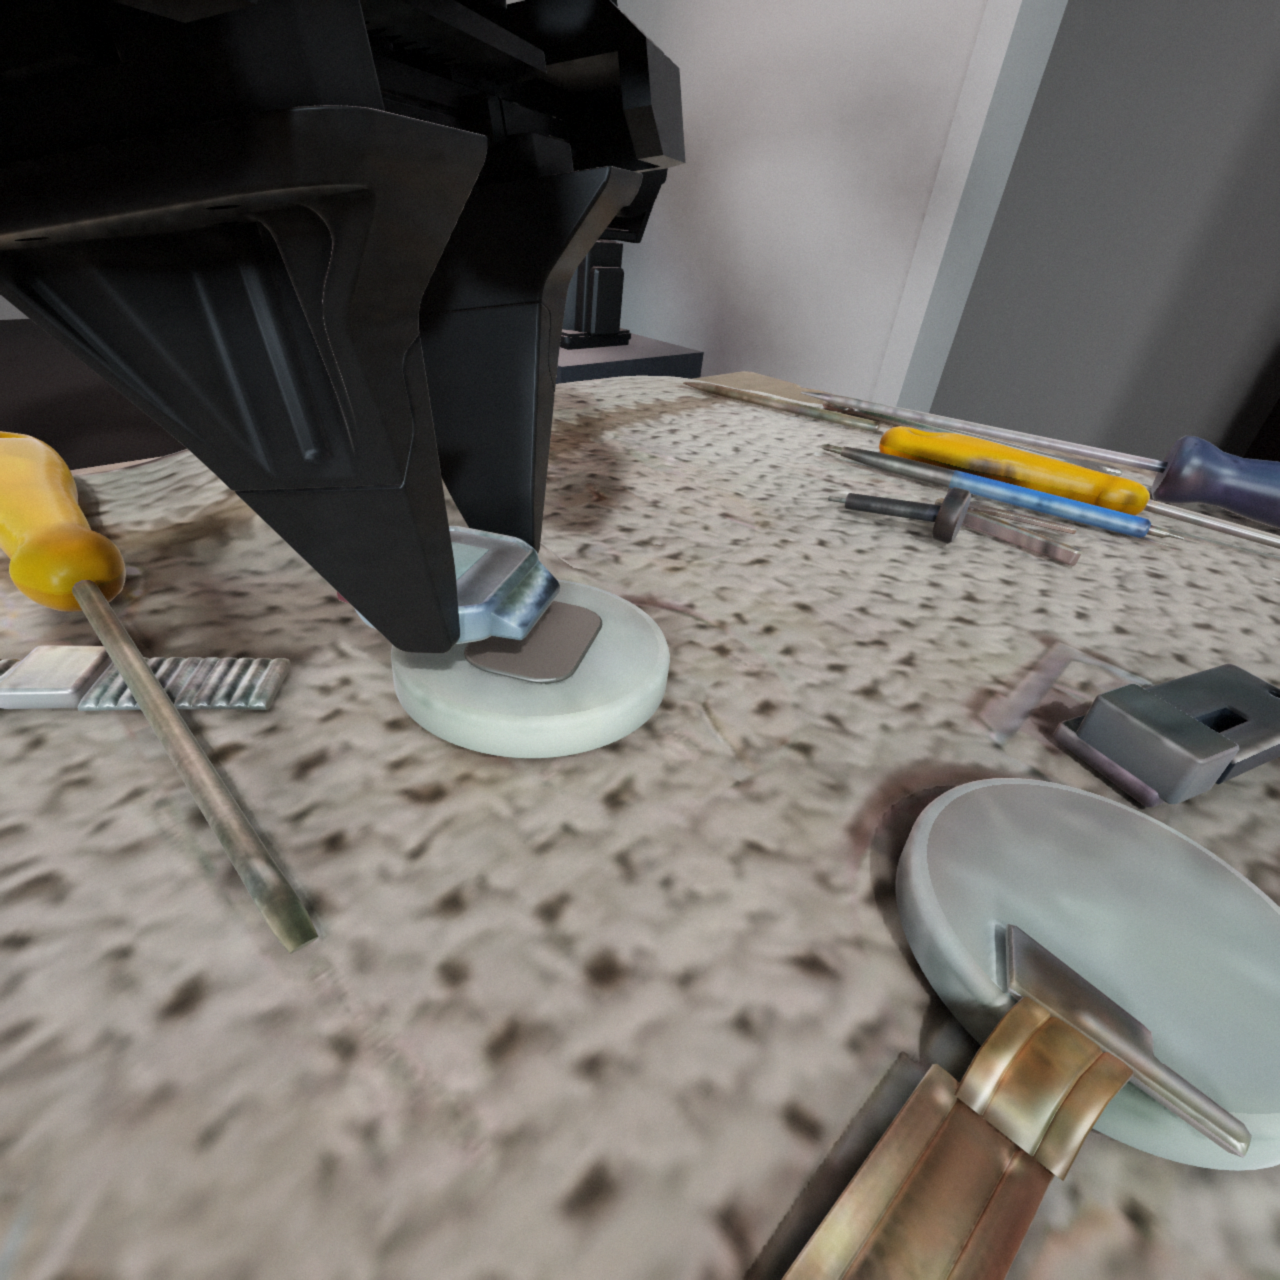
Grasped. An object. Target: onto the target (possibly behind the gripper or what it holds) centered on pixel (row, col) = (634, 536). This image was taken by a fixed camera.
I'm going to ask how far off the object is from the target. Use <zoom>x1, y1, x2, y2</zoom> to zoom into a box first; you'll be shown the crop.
<zoom>230, 340, 730, 840</zoom>
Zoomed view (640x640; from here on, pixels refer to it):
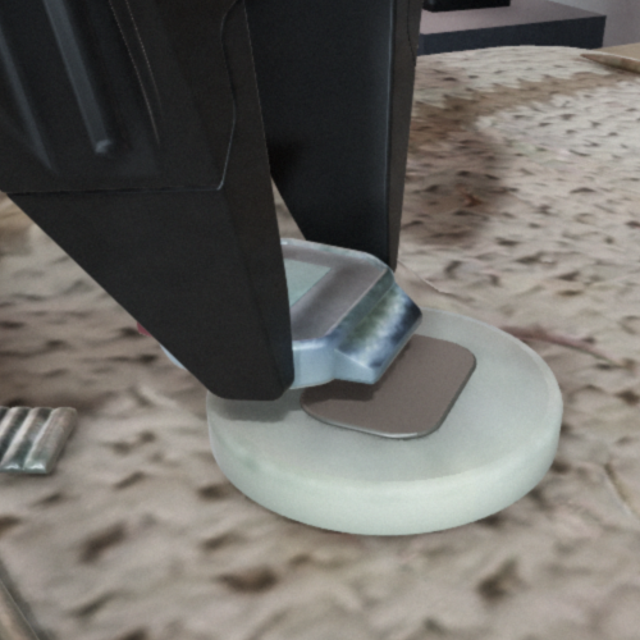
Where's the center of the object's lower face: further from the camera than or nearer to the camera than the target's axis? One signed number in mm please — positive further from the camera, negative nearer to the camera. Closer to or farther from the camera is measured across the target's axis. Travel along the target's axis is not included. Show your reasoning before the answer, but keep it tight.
Lower end at (285, 328), target at (392, 376)
Gap along the axis ≈ 7.0 mm
Pushed straight on, it lands at (286, 367)
Its miss has a component of 10.2 px further from the camera
Scale that way ≈ 3.28 px/mm
Offset = 10.2 / 3.28 = 3.1 mm
Answer: 3.1
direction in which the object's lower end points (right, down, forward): [-0.09, 0.84, 0.53]
